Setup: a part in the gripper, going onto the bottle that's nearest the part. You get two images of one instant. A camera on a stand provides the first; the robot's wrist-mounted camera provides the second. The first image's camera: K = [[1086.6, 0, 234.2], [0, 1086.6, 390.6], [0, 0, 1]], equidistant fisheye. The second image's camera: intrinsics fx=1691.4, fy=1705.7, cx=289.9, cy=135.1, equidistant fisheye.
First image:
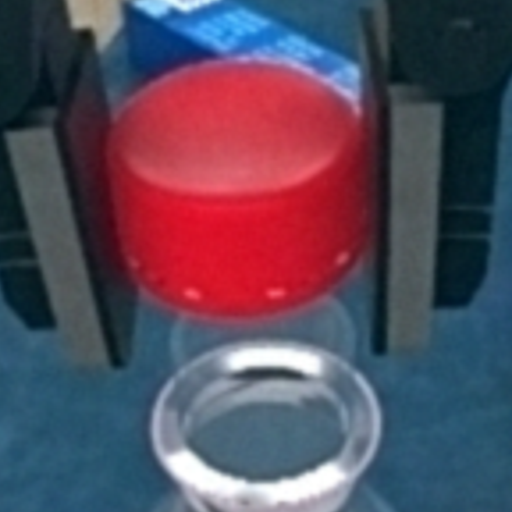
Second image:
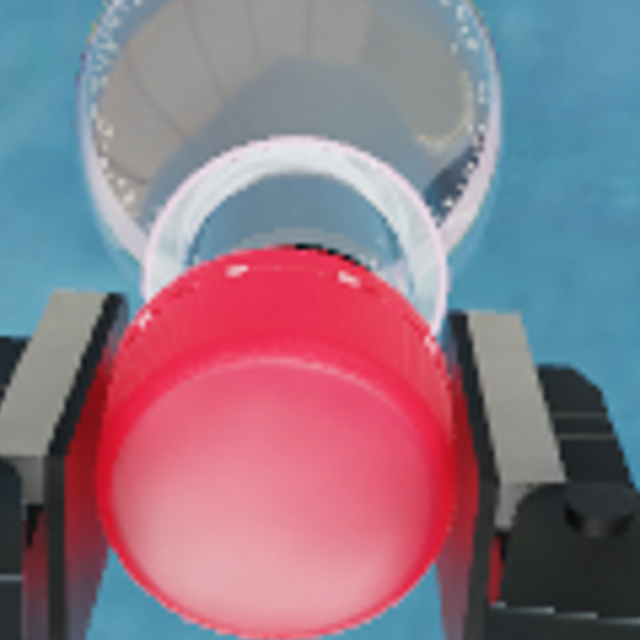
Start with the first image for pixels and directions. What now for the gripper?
Tilt the part's tail end 4 degrees away from the camera, pivoting on its leading end. Shift the part 0.18 cm right and 0.16 cm toward the camera. Then slide it straight on.
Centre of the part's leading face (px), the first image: (243, 231)
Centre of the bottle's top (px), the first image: (262, 335)
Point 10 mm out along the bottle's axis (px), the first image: (260, 278)
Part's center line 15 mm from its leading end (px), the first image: (234, 135)
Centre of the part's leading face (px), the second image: (279, 403)
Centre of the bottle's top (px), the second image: (298, 347)
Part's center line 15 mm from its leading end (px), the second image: (275, 493)
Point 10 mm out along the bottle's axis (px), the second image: (299, 389)
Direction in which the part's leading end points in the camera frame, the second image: [0.02, -0.35, 0.94]
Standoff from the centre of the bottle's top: 1.64 cm
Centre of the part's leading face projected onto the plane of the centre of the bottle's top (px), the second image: (279, 332)
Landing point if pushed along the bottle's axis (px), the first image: (248, 327)
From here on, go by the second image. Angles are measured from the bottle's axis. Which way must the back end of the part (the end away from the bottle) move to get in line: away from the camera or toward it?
Toward it
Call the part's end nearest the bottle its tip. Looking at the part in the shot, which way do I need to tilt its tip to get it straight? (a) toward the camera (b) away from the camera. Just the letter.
b
